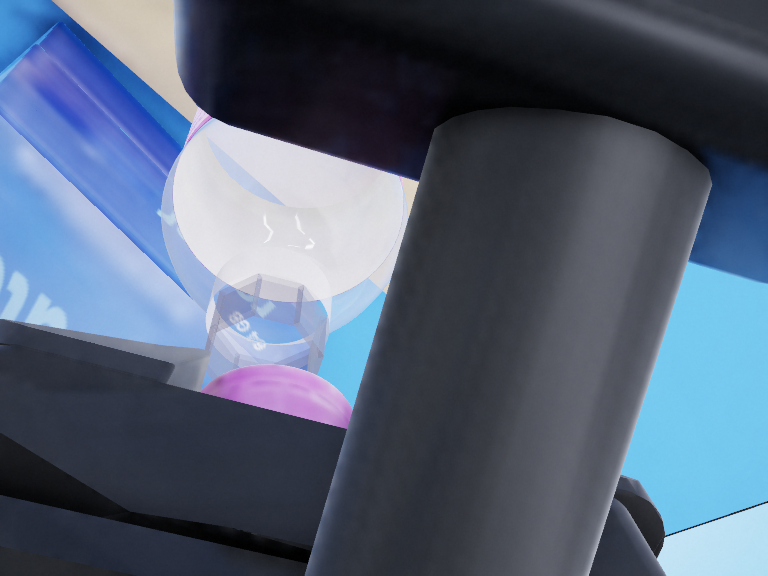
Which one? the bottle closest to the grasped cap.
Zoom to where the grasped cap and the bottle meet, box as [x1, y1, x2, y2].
[80, 180, 420, 520]
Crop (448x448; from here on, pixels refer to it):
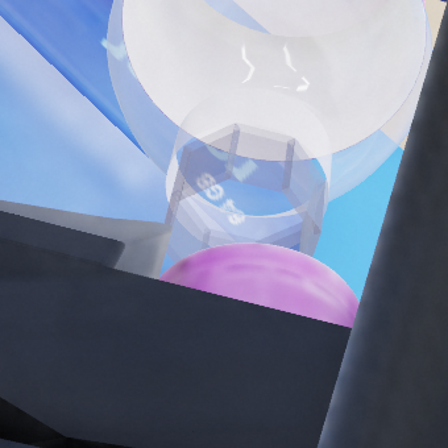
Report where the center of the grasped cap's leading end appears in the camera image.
(255, 324)
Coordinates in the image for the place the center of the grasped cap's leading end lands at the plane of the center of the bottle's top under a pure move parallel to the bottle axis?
(267, 230)
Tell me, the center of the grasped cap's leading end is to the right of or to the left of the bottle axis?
Right
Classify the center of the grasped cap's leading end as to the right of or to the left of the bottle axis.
Right
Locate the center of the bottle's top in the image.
(240, 238)
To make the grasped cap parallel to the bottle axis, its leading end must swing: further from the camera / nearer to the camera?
Further
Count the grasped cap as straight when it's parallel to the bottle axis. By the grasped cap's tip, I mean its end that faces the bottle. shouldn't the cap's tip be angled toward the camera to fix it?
no
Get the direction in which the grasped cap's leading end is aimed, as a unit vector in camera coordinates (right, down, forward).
[0.00, -0.60, 0.80]
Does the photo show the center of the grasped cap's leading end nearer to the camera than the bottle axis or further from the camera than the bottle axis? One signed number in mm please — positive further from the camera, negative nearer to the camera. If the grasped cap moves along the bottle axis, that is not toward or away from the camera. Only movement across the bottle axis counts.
-2.2
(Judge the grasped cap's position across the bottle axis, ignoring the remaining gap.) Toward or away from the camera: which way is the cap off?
Toward the camera
